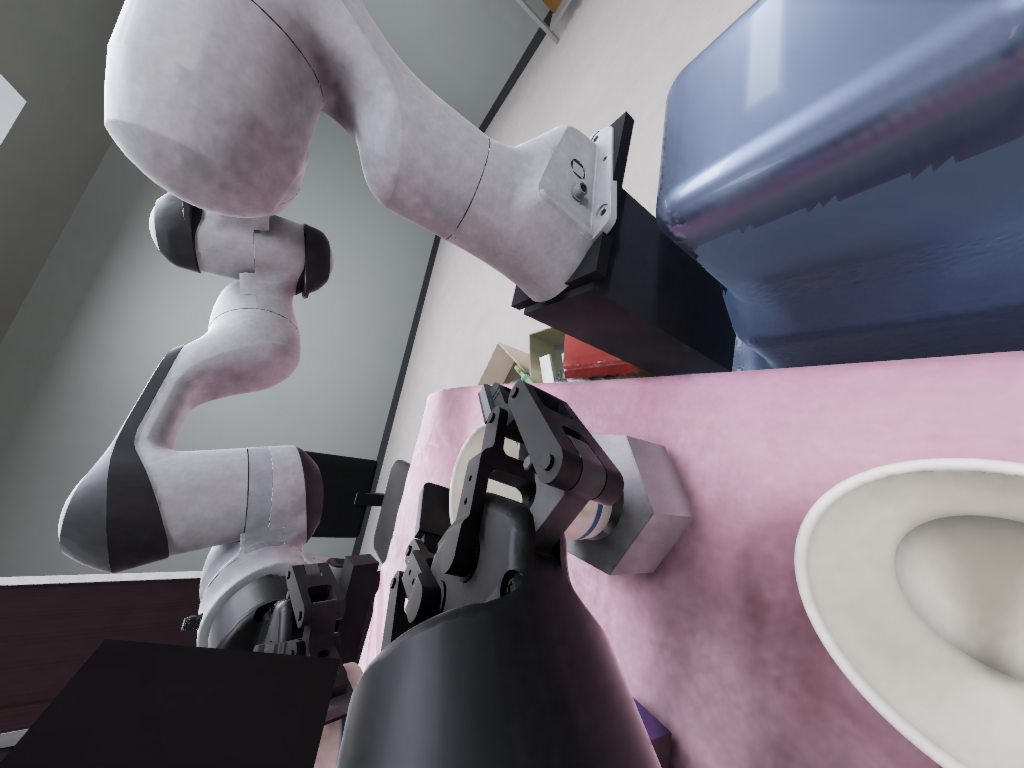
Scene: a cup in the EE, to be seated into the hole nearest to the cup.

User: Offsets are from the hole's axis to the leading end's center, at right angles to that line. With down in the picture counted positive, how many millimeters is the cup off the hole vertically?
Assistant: 3 mm
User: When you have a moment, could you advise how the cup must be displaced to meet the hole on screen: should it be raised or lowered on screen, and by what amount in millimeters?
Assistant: Raised, 3 mm
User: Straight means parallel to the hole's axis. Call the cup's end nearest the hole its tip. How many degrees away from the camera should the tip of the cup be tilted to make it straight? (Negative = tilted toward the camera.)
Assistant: -4°
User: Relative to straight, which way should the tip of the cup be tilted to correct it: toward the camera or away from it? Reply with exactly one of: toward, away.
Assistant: toward
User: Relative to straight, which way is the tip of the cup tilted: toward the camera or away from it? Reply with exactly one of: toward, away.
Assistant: away
